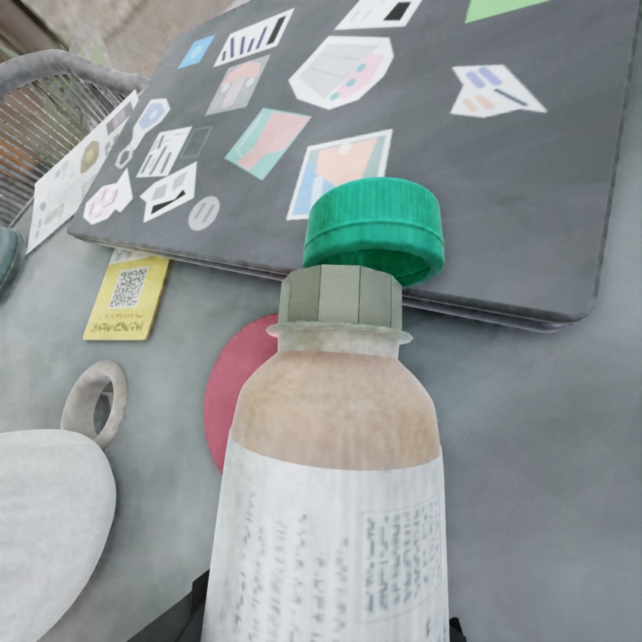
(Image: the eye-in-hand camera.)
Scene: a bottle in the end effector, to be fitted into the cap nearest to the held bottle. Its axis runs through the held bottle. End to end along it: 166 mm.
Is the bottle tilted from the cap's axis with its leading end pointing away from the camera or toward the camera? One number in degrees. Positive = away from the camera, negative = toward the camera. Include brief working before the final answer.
If it were straight, the bottle would be seen about 74° from end-on
It's seen about 71° from end-on
Its rear end leans 74 - 71 = 3° toward the camera, so its leading end points away from the camera
Final answer: +3
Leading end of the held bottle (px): (340, 289)
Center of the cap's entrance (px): (369, 274)
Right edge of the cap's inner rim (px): (428, 274)
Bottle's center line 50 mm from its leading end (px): (331, 471)
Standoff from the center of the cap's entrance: 5.0 mm
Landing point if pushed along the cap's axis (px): (341, 273)
